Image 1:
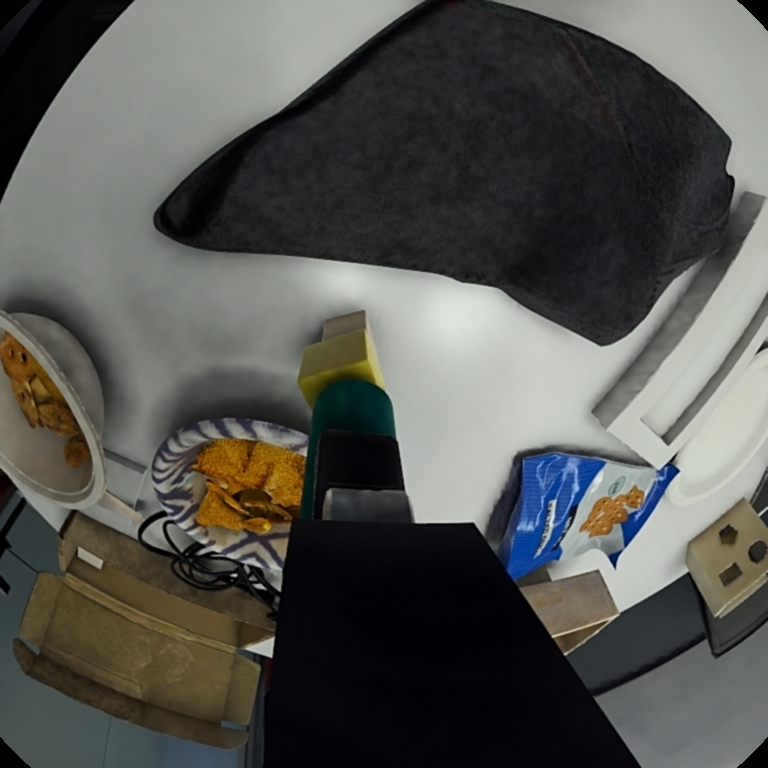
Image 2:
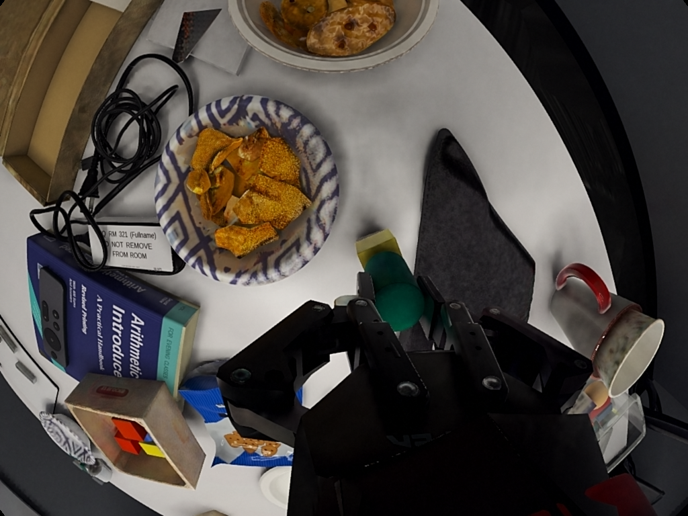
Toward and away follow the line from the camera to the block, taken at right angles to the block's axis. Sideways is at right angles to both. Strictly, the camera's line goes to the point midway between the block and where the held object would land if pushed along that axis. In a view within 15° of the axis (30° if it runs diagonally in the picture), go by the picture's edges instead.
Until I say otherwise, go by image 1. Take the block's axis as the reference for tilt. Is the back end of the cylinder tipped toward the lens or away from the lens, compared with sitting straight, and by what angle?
Away from the lens, 4°
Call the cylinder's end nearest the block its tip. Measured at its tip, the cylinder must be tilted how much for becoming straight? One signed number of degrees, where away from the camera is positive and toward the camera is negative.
+4°
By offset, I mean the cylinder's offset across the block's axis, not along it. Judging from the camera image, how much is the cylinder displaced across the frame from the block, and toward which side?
3.6 mm toward the right
